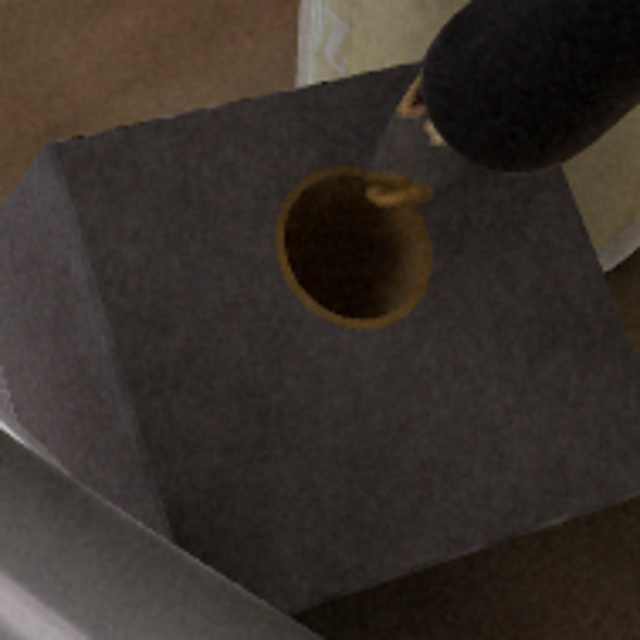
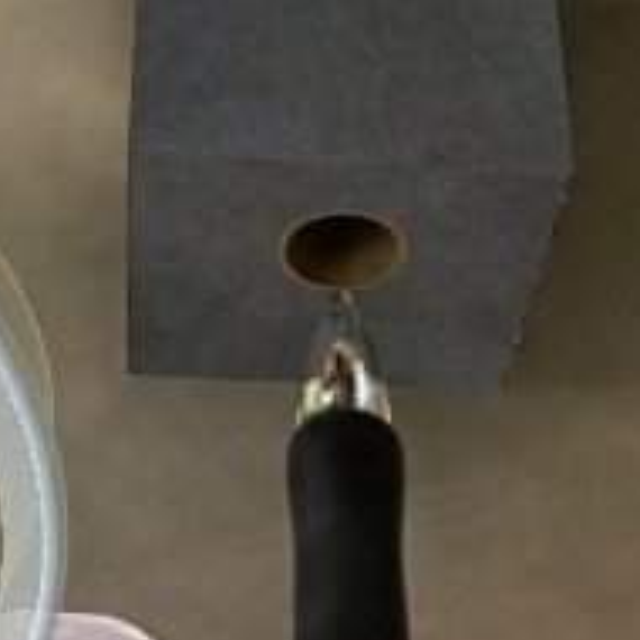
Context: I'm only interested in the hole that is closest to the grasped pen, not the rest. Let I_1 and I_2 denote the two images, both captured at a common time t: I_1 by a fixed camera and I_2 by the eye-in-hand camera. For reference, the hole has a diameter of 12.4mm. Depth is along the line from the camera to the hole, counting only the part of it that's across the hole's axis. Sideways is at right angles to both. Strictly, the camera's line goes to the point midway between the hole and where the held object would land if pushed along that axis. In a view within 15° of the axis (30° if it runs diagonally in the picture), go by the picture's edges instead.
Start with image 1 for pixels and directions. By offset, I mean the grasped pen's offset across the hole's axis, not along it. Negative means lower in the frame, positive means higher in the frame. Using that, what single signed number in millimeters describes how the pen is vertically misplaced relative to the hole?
+3 mm
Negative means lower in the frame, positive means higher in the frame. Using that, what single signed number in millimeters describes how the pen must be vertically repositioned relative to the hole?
-3 mm
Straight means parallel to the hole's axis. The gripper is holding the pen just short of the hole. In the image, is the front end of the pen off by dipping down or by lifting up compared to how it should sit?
down
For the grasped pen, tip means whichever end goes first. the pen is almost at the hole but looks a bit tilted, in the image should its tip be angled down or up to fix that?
its tip should be angled up.
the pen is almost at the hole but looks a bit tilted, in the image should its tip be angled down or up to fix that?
its tip should be angled up.
